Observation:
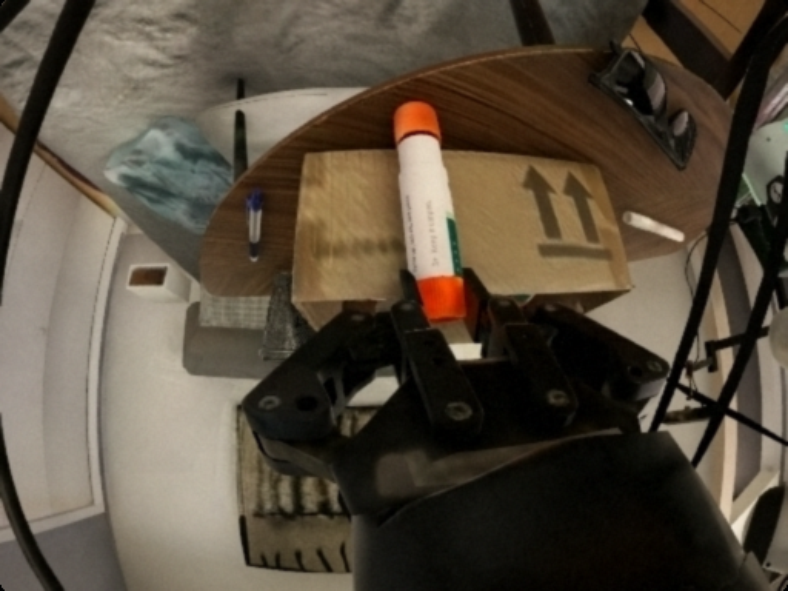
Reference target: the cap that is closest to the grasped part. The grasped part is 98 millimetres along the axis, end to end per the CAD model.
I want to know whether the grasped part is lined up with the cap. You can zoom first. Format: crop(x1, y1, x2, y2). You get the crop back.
crop(310, 100, 540, 330)
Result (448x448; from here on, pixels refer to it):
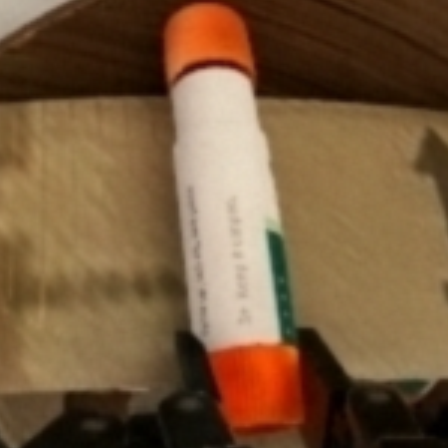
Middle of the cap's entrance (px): [212, 87]
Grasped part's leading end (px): [212, 91]
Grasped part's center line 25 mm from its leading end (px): [222, 164]
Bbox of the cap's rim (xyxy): [172, 60, 252, 112]
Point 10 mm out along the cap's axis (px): [215, 112]
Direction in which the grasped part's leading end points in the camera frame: [-0.09, -0.98, 0.18]
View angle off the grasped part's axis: 54.7°
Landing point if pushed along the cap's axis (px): [211, 87]
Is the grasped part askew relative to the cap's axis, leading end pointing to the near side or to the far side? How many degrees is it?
6.1° to the near side
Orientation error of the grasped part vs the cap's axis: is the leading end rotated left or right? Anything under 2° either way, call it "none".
none
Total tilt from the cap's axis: 6.1°
